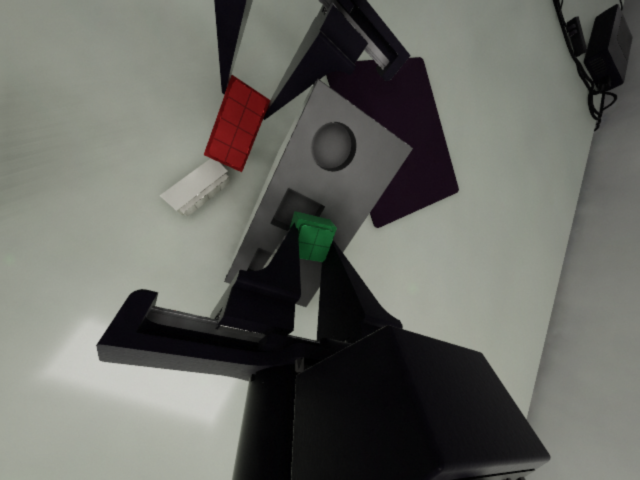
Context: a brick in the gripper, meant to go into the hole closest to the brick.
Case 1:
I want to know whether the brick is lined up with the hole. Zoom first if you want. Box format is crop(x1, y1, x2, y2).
crop(240, 160, 380, 300)
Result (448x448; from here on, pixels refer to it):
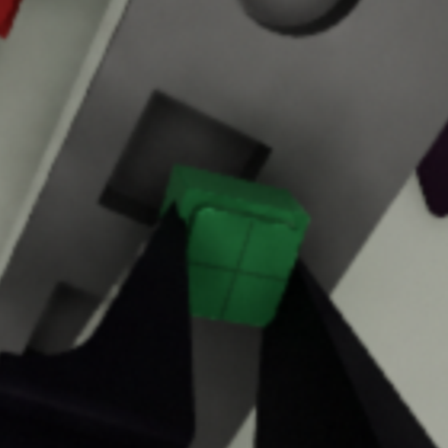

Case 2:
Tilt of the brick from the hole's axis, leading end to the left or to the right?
left

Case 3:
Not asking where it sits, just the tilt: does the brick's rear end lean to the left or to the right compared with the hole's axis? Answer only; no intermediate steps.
right

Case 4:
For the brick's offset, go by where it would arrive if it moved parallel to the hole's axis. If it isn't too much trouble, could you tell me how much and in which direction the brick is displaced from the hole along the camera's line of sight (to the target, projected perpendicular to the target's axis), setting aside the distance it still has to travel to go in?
16 mm away from the camera

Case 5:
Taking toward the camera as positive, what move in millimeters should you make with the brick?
16 mm

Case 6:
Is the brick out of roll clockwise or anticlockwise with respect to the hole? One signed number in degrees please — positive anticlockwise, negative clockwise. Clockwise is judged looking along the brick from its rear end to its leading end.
11

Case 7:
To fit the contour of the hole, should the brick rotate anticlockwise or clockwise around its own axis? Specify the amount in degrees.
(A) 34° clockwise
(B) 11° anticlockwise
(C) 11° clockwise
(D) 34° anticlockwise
C

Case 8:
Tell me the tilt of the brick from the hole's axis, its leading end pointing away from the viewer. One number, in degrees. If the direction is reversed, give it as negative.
2

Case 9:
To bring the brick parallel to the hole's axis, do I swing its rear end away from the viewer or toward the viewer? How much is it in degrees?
away, 2°
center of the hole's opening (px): (184, 176)
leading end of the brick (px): (215, 232)
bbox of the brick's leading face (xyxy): [142, 163, 288, 295]
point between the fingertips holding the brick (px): (227, 237)
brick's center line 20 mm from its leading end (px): (232, 264)
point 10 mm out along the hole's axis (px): (187, 191)
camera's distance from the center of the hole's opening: 18.2 cm
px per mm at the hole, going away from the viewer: 3.6
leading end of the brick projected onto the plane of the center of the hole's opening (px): (214, 226)
